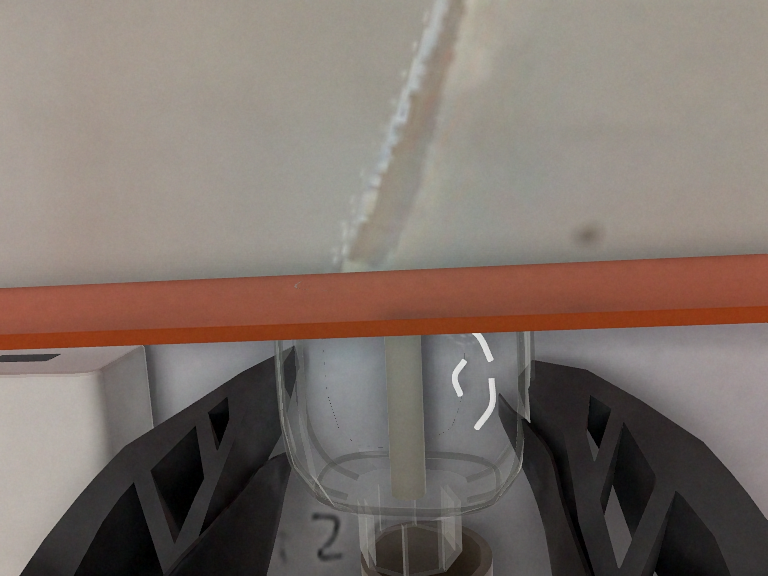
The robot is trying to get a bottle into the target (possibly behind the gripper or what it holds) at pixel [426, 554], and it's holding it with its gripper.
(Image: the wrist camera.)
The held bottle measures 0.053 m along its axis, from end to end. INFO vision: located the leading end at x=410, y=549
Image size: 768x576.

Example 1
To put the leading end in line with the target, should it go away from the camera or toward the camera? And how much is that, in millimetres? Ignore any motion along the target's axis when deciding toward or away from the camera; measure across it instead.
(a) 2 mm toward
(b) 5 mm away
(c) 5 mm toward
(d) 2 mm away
a

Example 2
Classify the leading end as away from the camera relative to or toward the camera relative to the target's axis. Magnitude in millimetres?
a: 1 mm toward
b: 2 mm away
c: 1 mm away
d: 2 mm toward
b

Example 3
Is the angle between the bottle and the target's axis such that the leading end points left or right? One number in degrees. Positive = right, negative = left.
0

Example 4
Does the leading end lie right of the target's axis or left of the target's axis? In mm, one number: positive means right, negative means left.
-3

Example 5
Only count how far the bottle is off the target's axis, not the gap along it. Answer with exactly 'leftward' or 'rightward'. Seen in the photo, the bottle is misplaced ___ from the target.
leftward

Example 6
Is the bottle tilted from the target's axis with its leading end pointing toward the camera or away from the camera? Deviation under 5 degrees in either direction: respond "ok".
ok

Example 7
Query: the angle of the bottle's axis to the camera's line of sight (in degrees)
59 degrees

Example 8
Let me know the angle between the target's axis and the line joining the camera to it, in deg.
58 degrees

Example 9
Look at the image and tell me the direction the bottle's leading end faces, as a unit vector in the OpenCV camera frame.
[0.04, 0.99, 0.16]

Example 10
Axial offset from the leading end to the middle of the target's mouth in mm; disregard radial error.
0 mm

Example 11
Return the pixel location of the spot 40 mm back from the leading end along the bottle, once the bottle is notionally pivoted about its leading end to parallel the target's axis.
x=401, y=349

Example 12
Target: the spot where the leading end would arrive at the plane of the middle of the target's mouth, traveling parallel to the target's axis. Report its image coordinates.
x=410, y=550
